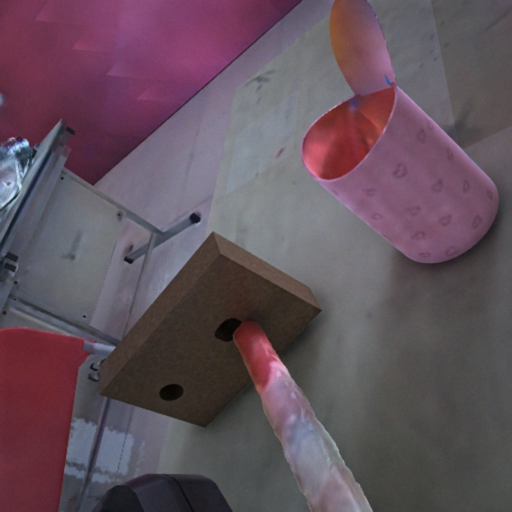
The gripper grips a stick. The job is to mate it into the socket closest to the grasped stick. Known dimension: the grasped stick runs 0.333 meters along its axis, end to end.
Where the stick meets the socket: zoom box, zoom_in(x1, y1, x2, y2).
zoom_in(160, 300, 320, 460)
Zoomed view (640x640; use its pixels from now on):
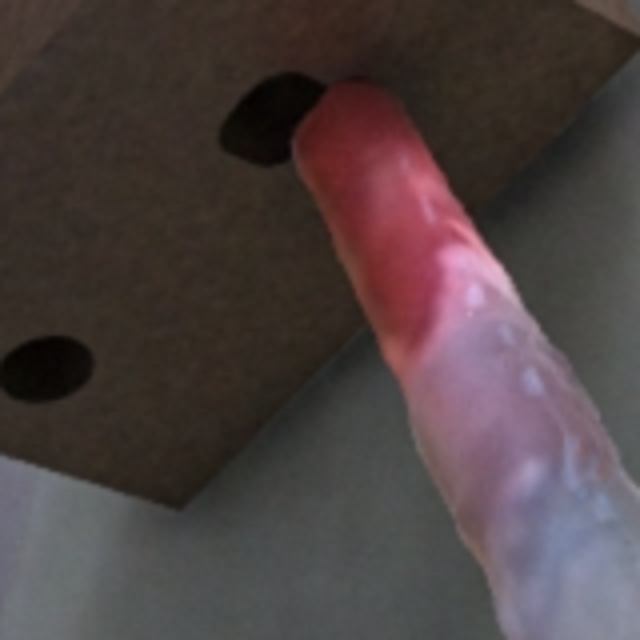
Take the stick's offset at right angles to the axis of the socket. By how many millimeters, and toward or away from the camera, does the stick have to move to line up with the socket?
3.2 mm toward the camera.
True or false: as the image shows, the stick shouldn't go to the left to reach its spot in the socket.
False
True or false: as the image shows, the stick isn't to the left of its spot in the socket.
True
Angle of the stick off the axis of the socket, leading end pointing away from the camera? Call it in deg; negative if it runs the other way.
12
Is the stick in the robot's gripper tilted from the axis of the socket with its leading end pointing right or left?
left
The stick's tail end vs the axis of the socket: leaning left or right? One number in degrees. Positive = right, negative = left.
5
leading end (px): (347, 128)
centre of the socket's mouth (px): (277, 120)
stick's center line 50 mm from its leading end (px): (439, 301)
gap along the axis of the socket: 3.6 mm
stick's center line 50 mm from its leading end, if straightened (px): (427, 365)
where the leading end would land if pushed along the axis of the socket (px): (342, 114)
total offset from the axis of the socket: 11.0 mm
